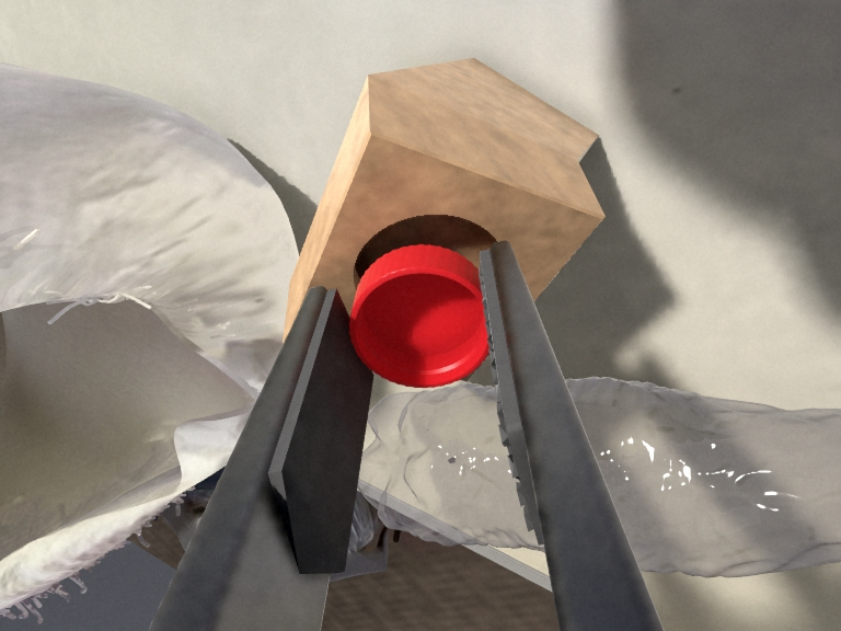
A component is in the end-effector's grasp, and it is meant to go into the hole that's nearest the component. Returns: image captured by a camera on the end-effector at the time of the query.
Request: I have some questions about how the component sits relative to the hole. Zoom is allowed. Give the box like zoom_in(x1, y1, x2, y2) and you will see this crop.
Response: zoom_in(260, 110, 610, 460)
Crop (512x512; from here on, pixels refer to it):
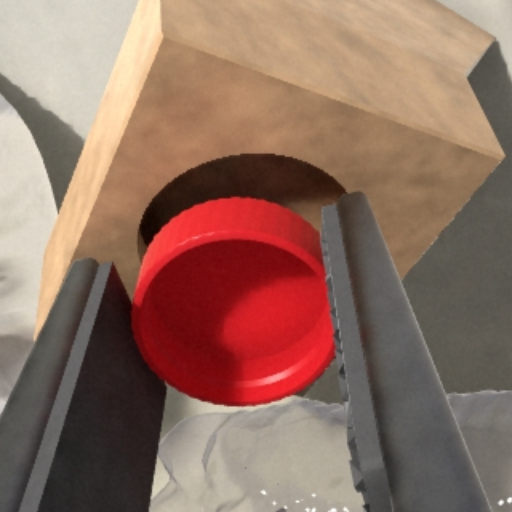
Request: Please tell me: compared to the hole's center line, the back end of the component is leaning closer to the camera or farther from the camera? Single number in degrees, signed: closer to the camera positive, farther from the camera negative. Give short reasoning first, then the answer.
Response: Leading end at (239, 283)
10 mm back along its center line: (237, 320)
If it were straight, that would be at (244, 333)
The difference has a component of 12.0 px closer to the camera
At about 4.49 px/mm, that's 12.0 / 4.49 = 2.7 mm
Its back end leans asin(2.7 / 10) = 16° that way, so its leading end points farther from the camera
=> 16
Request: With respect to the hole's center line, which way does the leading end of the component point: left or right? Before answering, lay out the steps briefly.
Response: Leading end at (239, 283)
10 mm back along its center line: (237, 320)
If it were straight, that would be at (244, 333)
The difference has a component of 5.2 px left
At about 6.92 px/mm, that's 5.2 / 6.92 = 0.8 mm
Its back end leans asin(0.8 / 10) = 5° that way, so its leading end points right
=> right
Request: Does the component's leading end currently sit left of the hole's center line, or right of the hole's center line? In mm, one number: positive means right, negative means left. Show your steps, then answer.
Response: Leading end at (239, 283), hole at (248, 243)
Gap along the axis ≈ 8.8 mm
Pushed straight in, it lands at (234, 244)
Its miss has a component of 14.0 px left
Scale that way ≈ 6.19 px/mm
Offset = 14.0 / 6.19 = 2.3 mm
=> -2.3
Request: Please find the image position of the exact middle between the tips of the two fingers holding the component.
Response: (237, 302)
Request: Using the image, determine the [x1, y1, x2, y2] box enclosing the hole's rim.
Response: [137, 153, 358, 316]
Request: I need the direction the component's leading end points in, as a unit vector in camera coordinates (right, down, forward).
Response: [0.02, -0.54, 0.84]
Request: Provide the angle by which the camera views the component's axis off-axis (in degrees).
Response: 31
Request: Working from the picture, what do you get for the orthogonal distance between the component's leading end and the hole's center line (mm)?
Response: 2.3
